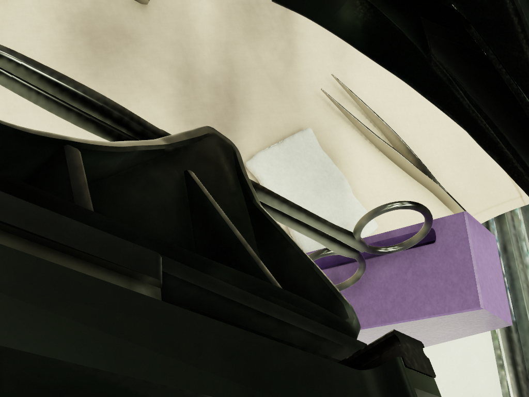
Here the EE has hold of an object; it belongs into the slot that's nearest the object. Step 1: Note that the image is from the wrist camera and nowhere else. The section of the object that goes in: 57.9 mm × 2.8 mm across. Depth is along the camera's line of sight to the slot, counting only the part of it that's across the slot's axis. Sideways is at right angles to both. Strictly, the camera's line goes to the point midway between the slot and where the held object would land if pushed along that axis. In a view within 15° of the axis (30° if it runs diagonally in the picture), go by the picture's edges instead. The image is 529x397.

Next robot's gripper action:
Tilt the object's rear end 8° nearer to the camera, pivoting on its leading end. Roll it 18° clockwise, as seen from its rear end. Move the object 14.6 mm further from the camera. Then push it straight in.

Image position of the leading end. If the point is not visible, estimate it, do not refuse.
x=383, y=263

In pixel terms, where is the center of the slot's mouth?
x=363, y=252

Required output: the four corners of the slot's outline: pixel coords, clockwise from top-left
x=300, y=261, x=434, y=226, x=436, y=242, x=301, y=275

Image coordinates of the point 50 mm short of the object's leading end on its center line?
x=296, y=218

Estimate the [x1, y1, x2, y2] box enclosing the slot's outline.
[300, 226, 436, 275]

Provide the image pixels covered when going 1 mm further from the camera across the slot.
2.1

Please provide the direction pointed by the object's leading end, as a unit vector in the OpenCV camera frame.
[0.69, 0.36, 0.63]

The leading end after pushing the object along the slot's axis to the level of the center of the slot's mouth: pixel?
x=392, y=268

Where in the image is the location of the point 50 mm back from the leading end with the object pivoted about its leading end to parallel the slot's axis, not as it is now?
x=311, y=224

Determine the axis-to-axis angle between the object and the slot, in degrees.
8°
